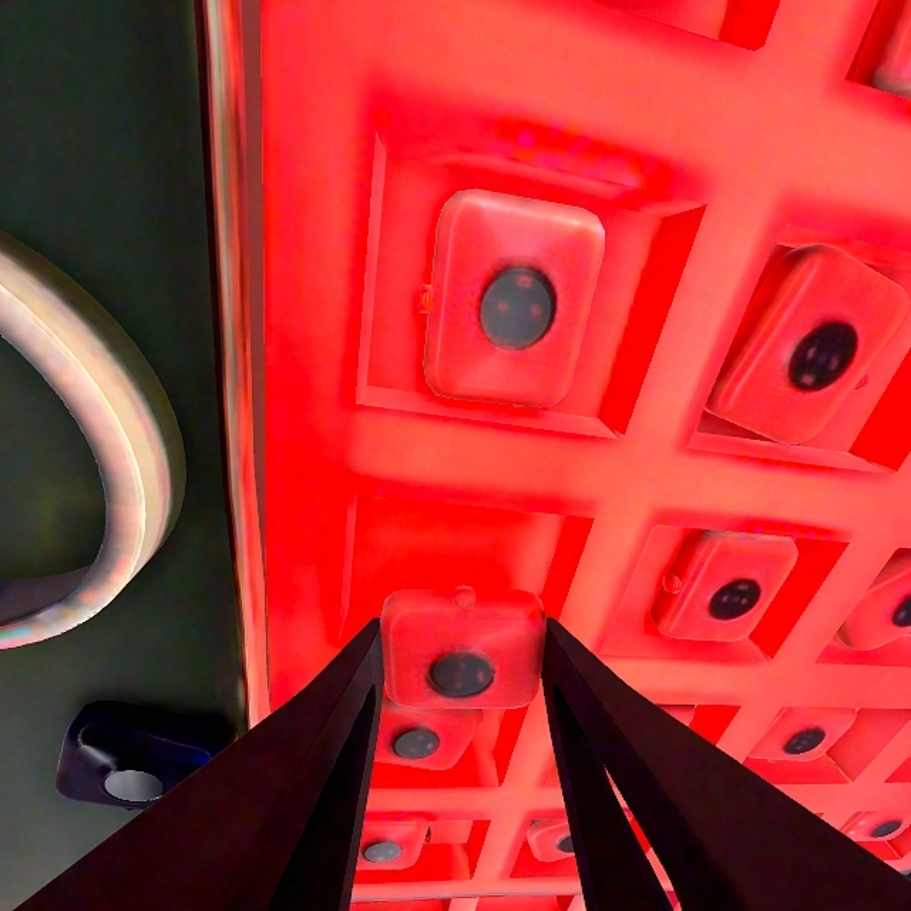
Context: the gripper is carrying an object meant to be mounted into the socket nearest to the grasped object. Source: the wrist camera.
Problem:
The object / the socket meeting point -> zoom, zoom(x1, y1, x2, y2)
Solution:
zoom(260, 310, 660, 710)
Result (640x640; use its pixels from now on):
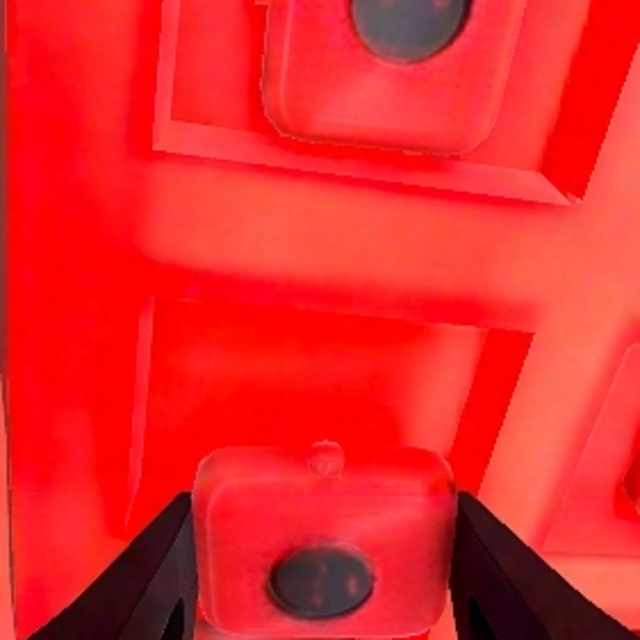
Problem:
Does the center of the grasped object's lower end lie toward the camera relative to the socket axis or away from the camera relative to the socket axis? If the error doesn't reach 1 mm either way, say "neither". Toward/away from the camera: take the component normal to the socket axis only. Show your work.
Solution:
Leading end at (323, 523), socket at (320, 437)
Gap along the axis ≈ 5.0 mm
Pushed straight in, it lands at (320, 500)
Its miss has a component of 62.5 px away from the camera
Scale that way ≈ 4.44 px/mm
Offset = 62.5 / 4.44 = 14.1 mm
Answer: Away
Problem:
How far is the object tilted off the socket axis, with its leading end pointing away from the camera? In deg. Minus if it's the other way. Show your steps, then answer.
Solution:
If it were straight, the object would be seen about 49° from end-on
It's seen about 46° from end-on
Its rear end leans 49 - 46 = 3° toward the camera, so its leading end points away from the camera
Answer: +3
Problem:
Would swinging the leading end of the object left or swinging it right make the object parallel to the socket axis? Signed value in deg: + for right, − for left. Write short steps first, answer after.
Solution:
Leading end at (323, 523)
10 mm back along its center line: (324, 575)
If it were straight, that would be at (330, 577)
The difference has a component of 5.9 px left
At about 6.54 px/mm, that's 5.9 / 6.54 = 0.9 mm
Its rear end leans asin(0.9 / 10) = 5° that way, so its leading end points right
Answer: -5
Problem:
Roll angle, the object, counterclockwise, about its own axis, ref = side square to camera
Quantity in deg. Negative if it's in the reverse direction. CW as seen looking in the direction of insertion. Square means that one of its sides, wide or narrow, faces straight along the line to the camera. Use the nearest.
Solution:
-2
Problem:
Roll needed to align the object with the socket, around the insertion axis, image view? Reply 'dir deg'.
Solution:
cw 9
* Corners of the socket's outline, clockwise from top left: (140, 292), (536, 331), (458, 548), (122, 534)
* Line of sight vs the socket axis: 42°
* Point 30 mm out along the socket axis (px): (346, 607)
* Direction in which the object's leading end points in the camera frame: [0.00, -0.37, 0.93]
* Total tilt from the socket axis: 6°
